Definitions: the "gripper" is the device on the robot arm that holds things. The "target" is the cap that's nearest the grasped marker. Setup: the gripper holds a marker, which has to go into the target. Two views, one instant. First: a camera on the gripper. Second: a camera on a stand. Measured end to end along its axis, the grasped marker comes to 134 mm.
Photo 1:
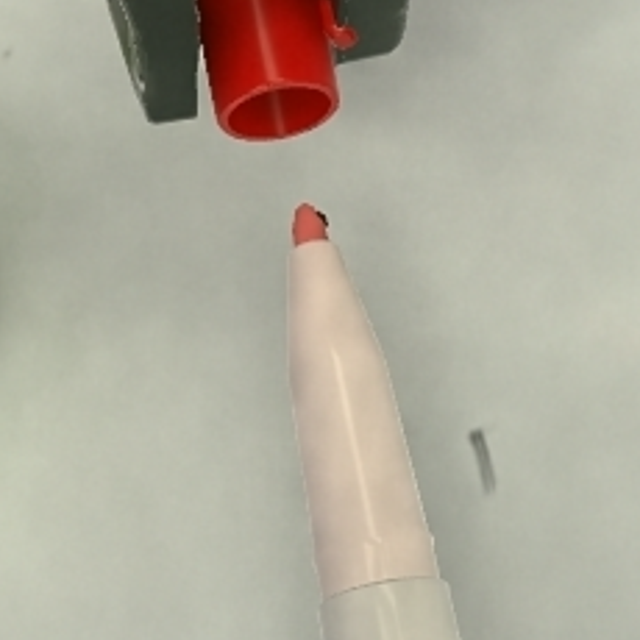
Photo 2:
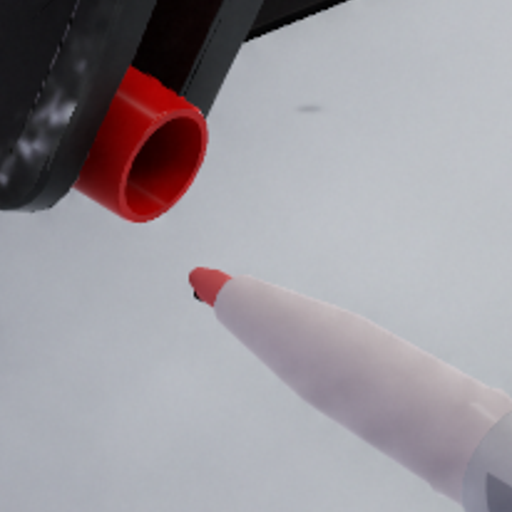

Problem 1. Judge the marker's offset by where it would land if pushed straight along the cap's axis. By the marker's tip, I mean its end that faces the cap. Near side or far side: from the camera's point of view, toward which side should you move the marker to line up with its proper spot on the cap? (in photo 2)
Near side

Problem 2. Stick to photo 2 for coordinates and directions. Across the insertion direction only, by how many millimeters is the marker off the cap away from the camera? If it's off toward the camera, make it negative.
+3.1 mm

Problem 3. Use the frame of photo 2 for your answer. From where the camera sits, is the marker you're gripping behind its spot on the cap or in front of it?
Behind

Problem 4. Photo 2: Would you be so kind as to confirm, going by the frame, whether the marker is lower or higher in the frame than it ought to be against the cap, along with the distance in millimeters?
Lower, 6.0 mm

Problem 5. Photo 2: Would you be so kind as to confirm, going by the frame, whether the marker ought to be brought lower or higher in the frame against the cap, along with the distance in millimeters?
Higher, 6.0 mm
